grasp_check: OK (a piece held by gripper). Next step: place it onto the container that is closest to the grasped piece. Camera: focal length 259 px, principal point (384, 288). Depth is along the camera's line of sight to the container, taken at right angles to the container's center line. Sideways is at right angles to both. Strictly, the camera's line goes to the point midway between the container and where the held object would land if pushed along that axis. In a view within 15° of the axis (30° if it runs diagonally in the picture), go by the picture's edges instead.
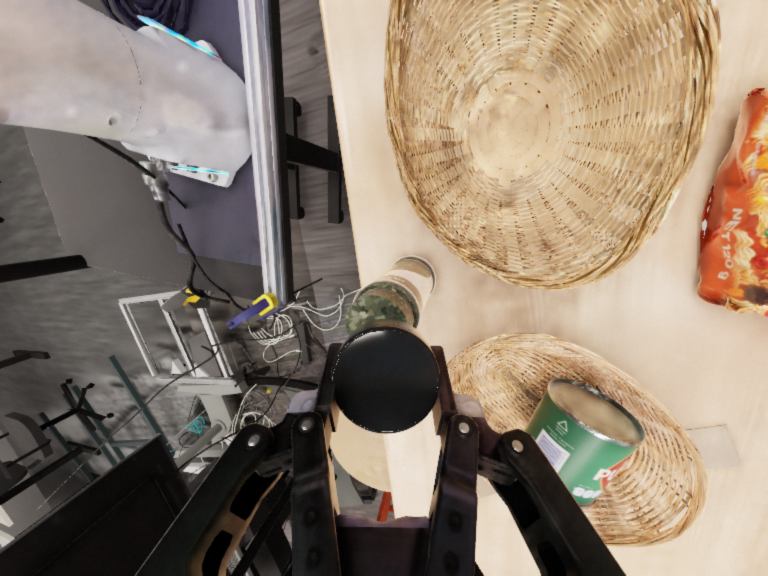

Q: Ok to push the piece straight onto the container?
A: Not yet. Tilt the piece's rear end 7° left and 19° away from the camera, pivoting on its leading end. Shift the piece 16.5 mm left. Then slide it straight on.

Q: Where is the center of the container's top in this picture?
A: (375, 327)

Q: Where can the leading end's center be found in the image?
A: (386, 365)

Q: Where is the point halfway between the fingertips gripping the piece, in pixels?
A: (386, 350)

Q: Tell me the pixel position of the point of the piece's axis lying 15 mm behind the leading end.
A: (385, 377)

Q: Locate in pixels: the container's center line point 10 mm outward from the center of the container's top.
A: (370, 334)

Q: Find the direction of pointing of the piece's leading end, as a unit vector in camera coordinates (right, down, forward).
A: [0.03, -0.07, 1.00]

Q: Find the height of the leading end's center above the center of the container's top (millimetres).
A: 26.7 mm

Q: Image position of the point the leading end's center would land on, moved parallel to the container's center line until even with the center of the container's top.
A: (398, 341)

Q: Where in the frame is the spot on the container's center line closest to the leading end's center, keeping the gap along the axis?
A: (359, 348)
